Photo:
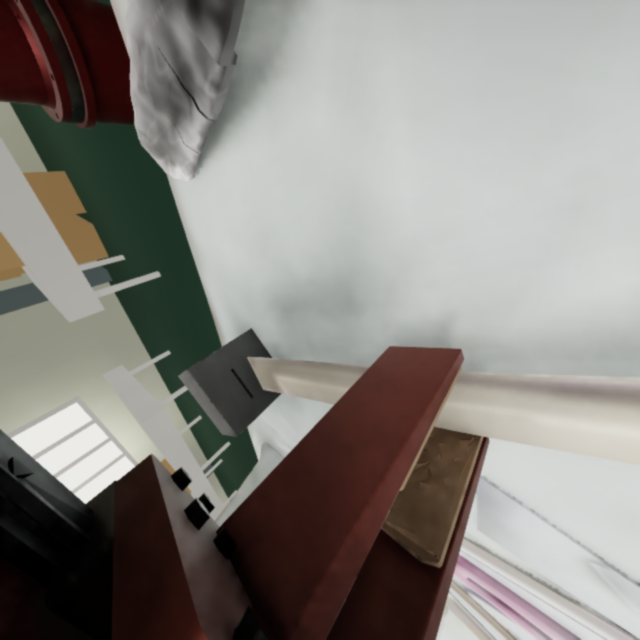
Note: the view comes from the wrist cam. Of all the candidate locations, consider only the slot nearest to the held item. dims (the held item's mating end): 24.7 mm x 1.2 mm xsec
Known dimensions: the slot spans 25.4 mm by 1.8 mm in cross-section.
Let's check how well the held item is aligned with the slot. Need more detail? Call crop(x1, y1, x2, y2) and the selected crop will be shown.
crop(200, 280, 360, 440)
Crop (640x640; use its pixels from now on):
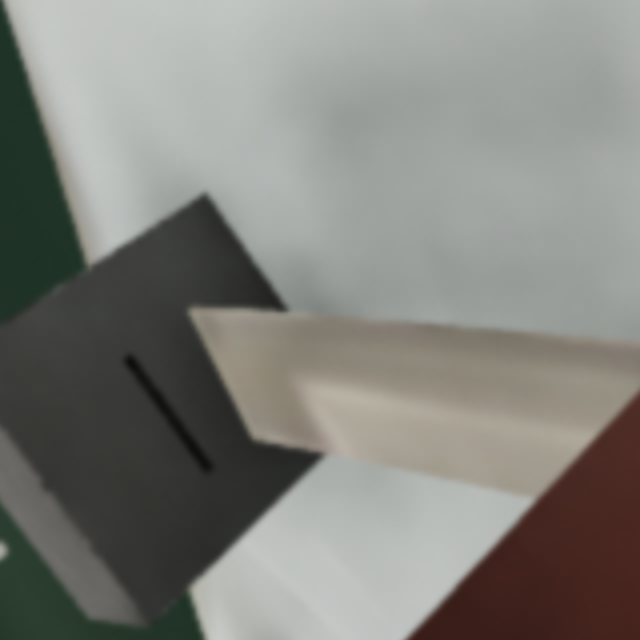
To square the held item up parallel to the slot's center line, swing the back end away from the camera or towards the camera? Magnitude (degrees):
4° towards
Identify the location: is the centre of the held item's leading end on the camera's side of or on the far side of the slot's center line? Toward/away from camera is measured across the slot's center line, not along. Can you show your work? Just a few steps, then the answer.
Leading end at x=222, y=374, slot at x=169, y=414
Gap along the axis ≈ 18.0 mm
Pushed straight in, it lands at x=181, y=387
Its miss has a component of 18.9 px away from the camera
Scale that way ≈ 5.57 px/mm
Offset = 18.9 / 5.57 = 3.4 mm
Final answer: far side
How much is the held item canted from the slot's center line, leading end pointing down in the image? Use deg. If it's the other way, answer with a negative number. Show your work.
Leading end at x=222, y=374
50 mm back along its center line: x=418, y=397
If it were straight, that would be at x=379, y=320
The difference has a component of 85.9 px down in the image
At about 7.87 px/mm, that's 85.9 / 7.87 = 10.9 mm
Its back end leans asin(10.9 / 50) = 13° that way, so its leading end points up in the image
Final answer: -13
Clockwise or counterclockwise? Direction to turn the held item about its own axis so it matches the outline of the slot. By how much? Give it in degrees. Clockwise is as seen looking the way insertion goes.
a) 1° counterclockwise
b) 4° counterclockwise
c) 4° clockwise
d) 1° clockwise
b
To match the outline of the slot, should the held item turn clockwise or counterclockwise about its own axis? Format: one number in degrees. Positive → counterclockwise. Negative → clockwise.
4
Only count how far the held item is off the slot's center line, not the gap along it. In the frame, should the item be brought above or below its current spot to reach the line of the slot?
Below
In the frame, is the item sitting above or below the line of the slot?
Above
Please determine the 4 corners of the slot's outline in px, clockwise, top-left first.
x=123, y=359, x=131, y=353, x=214, y=468, x=206, y=475
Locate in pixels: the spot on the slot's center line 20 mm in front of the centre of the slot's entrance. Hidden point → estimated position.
x=214, y=401
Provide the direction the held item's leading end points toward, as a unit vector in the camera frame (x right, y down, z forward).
[-0.70, 0.10, 0.71]
